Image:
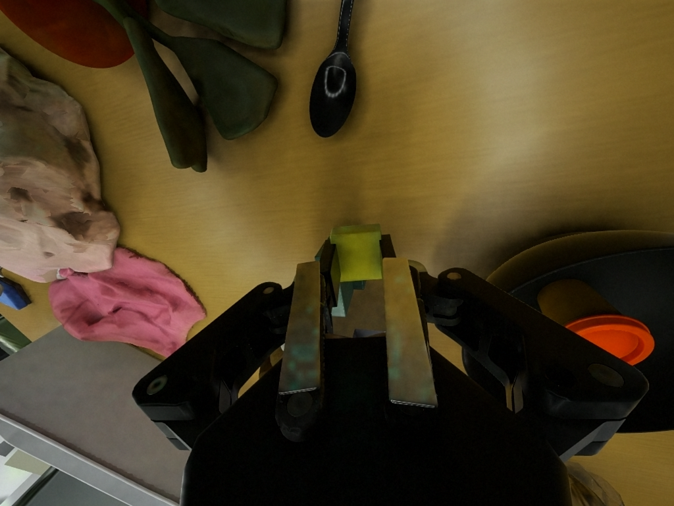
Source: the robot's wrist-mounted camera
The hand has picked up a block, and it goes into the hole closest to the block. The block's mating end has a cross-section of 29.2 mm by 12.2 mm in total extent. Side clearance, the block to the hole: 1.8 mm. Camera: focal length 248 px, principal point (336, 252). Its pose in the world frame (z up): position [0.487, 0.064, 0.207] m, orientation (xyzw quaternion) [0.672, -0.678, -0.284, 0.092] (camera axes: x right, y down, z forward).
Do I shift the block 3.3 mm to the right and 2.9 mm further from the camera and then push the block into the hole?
No. Twist the block 11 degrees clockwise, as seen from its tail end. Then make that move, and slide it straight in.
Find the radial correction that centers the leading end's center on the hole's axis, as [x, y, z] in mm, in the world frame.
[0.2, -2.5, -3.6]
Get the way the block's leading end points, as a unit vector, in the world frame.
[-1.00, -0.07, 0.01]
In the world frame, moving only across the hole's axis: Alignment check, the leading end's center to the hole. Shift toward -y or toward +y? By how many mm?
-y, 2.5 mm
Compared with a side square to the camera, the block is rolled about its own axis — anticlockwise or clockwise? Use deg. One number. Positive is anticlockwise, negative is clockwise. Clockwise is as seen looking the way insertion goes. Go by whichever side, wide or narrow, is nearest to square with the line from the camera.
-4
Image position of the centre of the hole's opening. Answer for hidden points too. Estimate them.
(373, 338)
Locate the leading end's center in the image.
(360, 276)
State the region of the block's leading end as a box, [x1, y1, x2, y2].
[337, 269, 383, 282]
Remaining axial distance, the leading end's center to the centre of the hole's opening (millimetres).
60.7 mm
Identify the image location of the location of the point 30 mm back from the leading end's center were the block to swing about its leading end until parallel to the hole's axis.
(354, 233)
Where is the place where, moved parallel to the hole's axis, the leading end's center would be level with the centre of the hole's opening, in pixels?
(369, 341)
